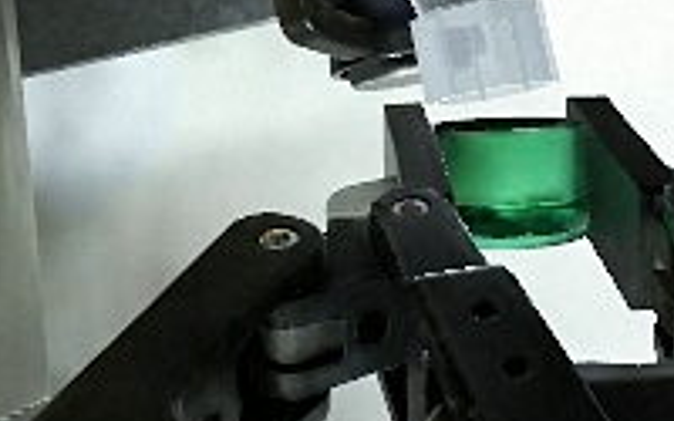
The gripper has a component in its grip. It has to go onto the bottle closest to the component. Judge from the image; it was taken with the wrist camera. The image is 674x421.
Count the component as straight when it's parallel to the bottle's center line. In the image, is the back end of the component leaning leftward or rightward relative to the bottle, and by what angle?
Leftward, 8°

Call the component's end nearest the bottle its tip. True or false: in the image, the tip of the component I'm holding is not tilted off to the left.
True

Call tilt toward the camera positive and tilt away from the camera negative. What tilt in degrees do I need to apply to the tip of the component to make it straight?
-8°

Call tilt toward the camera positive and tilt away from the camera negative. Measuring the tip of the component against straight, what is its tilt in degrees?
+8°

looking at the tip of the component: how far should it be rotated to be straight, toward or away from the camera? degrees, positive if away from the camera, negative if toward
+8°
